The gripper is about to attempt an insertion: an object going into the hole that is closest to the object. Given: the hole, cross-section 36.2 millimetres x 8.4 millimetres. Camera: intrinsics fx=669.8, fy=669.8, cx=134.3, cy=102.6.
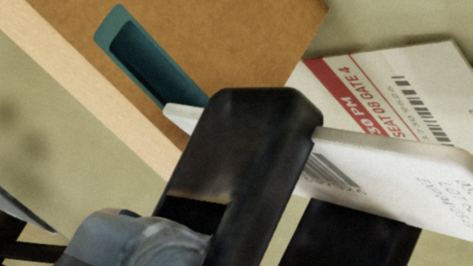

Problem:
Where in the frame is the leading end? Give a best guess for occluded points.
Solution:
[208, 144]

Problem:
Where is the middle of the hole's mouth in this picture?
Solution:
[171, 88]

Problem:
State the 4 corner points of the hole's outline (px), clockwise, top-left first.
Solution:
[128, 18], [228, 123], [210, 153], [106, 48]

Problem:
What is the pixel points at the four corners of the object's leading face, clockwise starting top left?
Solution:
[164, 101], [253, 172], [248, 182], [158, 112]

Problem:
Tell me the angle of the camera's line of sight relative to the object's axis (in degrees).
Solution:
39

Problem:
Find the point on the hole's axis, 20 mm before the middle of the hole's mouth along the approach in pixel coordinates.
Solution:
[233, 89]

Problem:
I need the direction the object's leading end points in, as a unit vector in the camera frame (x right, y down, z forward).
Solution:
[-0.52, -0.09, 0.85]

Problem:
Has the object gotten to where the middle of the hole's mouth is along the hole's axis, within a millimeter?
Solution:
No

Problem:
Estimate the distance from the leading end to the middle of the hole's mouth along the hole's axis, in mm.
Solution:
5.7

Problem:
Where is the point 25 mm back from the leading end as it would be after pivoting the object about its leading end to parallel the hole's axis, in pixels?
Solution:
[295, 154]

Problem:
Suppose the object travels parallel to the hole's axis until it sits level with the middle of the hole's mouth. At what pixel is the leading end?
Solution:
[191, 141]

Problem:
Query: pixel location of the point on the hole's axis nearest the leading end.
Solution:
[187, 89]

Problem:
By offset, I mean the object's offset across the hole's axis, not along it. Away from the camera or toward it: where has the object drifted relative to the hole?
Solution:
Away from it

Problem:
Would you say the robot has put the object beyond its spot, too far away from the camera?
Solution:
Yes

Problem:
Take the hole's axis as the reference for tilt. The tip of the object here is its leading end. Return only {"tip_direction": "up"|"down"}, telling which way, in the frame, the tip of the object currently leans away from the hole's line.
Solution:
{"tip_direction": "up"}

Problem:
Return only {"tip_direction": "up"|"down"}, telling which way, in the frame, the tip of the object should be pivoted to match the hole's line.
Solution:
{"tip_direction": "down"}

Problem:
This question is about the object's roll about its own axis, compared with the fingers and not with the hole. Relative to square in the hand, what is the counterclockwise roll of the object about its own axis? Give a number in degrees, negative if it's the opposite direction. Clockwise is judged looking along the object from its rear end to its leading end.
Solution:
1

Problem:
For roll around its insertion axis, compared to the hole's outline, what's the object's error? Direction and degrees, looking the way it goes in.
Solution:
Counterclockwise 6°

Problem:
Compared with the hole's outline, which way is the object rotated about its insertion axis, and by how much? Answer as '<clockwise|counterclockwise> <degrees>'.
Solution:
counterclockwise 6

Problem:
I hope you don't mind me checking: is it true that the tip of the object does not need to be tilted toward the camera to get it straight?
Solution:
No

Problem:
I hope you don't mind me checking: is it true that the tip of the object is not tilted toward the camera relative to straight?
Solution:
Yes
